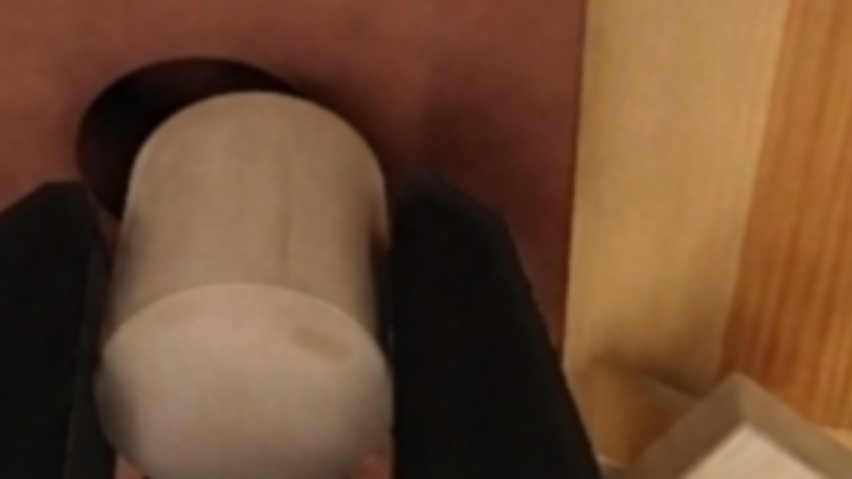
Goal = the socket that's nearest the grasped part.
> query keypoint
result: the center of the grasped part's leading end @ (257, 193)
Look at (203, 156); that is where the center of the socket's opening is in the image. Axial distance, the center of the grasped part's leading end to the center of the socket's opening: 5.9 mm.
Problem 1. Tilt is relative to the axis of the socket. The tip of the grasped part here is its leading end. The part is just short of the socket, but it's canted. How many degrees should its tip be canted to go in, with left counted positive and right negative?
+2°
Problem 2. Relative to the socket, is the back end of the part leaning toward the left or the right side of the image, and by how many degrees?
Toward the left side, 2 degrees
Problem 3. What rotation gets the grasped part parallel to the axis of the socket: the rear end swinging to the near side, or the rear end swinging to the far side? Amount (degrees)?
far side, 6 degrees
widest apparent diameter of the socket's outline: 255 px
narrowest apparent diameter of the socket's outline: 187 px
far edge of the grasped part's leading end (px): (251, 289)
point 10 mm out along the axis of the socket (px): (198, 219)
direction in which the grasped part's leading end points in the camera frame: [0.01, -0.48, 0.88]
